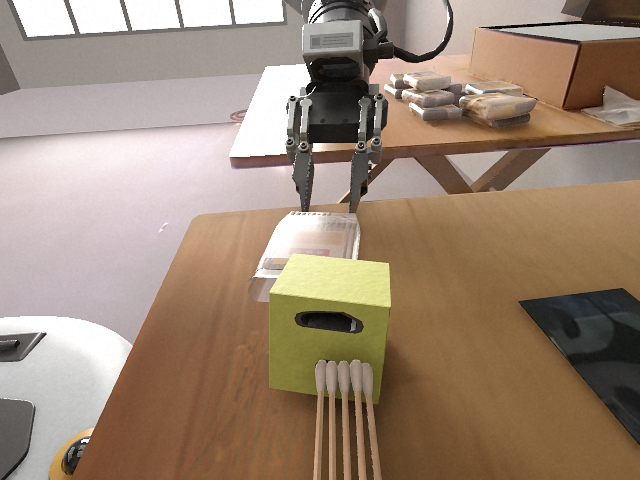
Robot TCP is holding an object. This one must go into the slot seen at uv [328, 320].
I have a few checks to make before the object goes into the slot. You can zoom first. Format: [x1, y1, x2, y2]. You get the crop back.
[190, 250, 420, 480]
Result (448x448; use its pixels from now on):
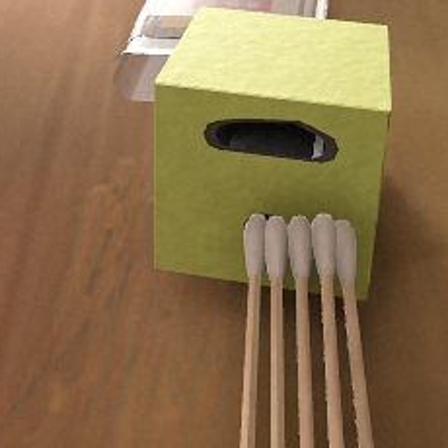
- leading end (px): (298, 216)
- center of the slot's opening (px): (270, 136)
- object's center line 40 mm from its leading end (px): (305, 439)
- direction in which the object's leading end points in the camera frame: [0.03, -0.50, 0.86]
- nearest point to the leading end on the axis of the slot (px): (266, 152)
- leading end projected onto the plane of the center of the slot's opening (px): (301, 198)

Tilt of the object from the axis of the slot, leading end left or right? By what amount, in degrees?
left, 9°

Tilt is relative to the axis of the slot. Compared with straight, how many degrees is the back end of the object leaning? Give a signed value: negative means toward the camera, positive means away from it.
+10°

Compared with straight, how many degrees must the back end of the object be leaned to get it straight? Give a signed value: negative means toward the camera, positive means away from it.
-10°

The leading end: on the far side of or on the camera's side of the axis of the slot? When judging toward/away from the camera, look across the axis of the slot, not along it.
far side
